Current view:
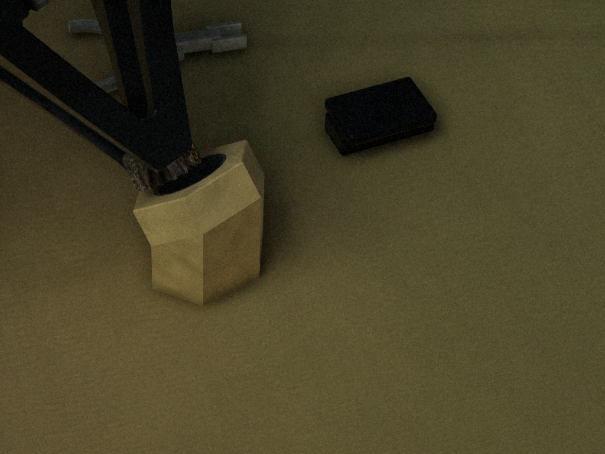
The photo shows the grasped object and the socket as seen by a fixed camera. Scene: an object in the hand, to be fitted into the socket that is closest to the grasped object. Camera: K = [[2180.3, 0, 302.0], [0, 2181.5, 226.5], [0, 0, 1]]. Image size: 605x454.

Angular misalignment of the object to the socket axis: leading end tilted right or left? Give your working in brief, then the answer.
Leading end at [169, 175]
10 mm back along its center line: [154, 144]
If it were straight, that would be at [153, 145]
The difference has a component of 1.2 px right
At about 3.44 px/mm, that's 1.2 / 3.44 = 0.3 mm
Its back end leans asin(0.3 / 10) = 2° that way, so its leading end points left
Answer: left

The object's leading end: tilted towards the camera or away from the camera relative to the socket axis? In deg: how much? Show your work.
If it were straight, the object would be seen about 75° from end-on
It's seen about 80° from end-on
Its back end leans 80 - 75 = 5° away from the camera, so its leading end points towards the camera
Answer: 5° towards

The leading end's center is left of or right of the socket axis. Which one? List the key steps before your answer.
Leading end at [169, 175], socket at [189, 174]
Gap along the axis ≈ 2.8 mm
Pushed straight in, it lands at [173, 183]
Its miss has a component of 18.4 px left
Scale that way ≈ 3.42 px/mm
Offset = 18.4 / 3.42 = 5.4 mm
Answer: left
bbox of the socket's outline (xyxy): [157, 155, 222, 193]
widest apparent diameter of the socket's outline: 73 px
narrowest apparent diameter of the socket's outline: 19 px
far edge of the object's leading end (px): [166, 170]
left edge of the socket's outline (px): [156, 191]
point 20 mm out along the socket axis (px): [158, 115]
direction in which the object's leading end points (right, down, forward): [0.42, 0.88, 0.22]
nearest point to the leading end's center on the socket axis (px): [185, 166]
